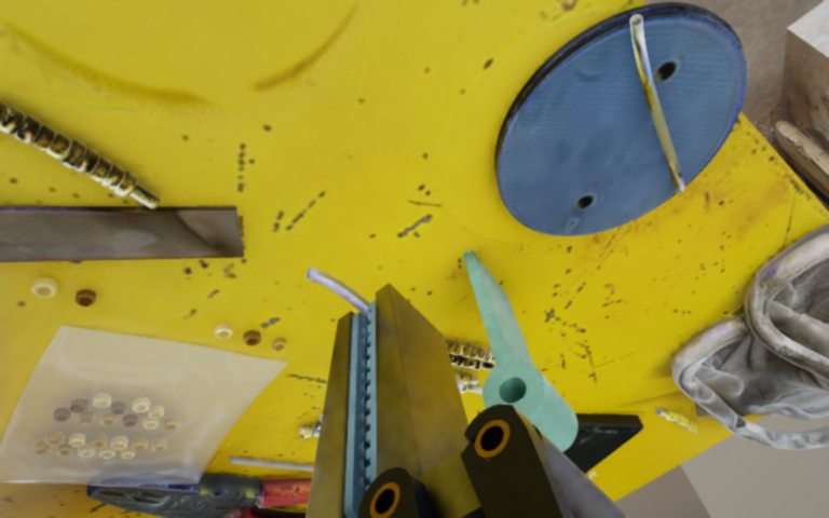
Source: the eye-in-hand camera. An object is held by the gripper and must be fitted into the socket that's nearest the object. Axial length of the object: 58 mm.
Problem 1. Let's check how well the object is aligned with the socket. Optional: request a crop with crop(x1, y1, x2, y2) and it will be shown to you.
crop(430, 360, 550, 480)
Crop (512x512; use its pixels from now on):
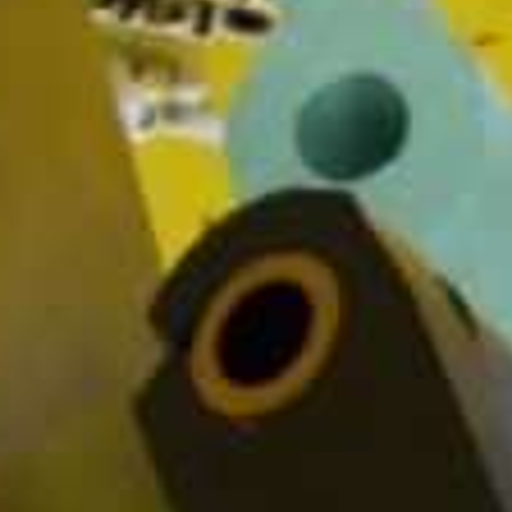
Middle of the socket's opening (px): [351, 127]
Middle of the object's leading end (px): [134, 118]
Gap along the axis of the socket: 25.0 mm
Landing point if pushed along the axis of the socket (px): [268, 232]

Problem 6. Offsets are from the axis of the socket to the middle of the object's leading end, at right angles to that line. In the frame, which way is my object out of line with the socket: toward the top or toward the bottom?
bottom

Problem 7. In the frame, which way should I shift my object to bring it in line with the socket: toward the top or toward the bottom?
top

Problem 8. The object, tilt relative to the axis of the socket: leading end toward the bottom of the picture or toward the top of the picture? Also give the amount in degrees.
Can't tell exactly from this view: probably between 4 degrees down and 42 degrees down. I'd look again from closer, or from another side.

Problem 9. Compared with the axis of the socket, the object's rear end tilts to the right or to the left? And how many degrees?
Can't tell exactly from this view: somewhere between 43 degrees left and 4 degrees left. A closer look or another angle would help.
